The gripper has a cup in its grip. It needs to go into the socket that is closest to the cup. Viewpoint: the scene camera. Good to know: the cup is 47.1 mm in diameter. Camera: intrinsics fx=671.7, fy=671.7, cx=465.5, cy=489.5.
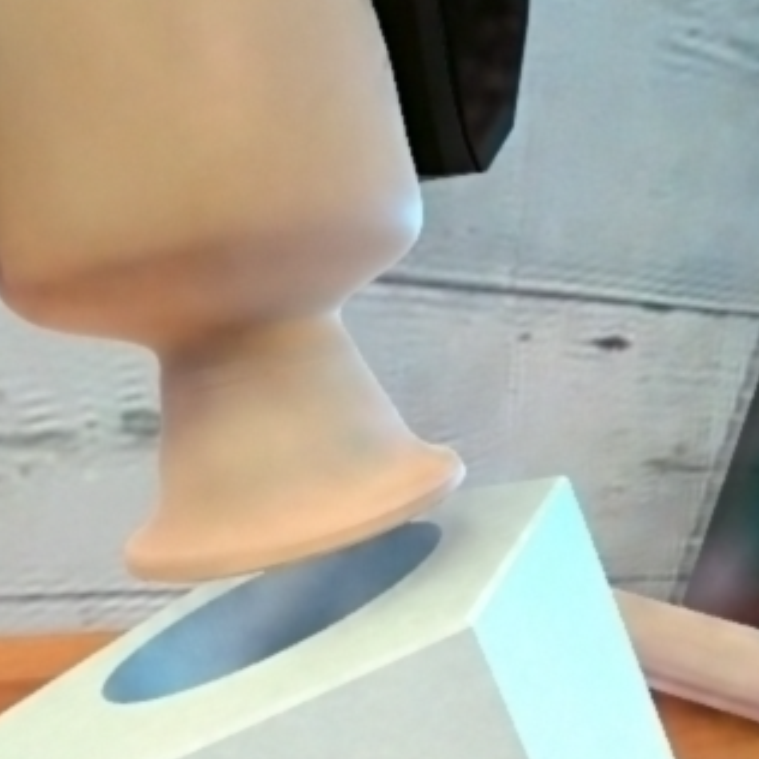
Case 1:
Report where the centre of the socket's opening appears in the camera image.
[281, 597]

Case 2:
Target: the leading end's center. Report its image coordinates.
[304, 512]

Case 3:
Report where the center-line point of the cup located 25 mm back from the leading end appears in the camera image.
[245, 316]

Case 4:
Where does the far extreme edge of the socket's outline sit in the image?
[273, 568]

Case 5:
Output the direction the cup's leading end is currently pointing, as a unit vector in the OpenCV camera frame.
[0.22, 0.94, 0.25]

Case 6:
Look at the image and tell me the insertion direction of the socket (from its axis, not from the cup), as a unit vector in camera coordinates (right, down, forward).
[0.37, 0.91, 0.18]

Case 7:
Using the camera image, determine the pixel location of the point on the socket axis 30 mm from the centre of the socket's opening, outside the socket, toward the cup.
[185, 398]

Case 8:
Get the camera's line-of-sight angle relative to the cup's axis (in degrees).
77

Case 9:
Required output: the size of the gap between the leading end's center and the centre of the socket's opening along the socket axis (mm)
10.6

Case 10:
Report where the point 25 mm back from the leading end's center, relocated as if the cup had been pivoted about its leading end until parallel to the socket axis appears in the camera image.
[218, 327]

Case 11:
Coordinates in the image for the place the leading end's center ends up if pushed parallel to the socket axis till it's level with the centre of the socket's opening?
[338, 585]

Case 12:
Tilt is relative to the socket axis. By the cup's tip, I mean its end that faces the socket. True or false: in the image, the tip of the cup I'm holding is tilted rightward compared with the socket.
False

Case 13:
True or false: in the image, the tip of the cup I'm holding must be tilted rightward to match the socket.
True

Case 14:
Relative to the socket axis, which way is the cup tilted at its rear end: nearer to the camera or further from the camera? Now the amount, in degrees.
6° nearer

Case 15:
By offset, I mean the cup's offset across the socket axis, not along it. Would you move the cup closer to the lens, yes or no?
No

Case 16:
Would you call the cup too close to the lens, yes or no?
Yes

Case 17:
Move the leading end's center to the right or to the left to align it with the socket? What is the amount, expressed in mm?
7.4 mm left

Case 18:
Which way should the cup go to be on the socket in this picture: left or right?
left
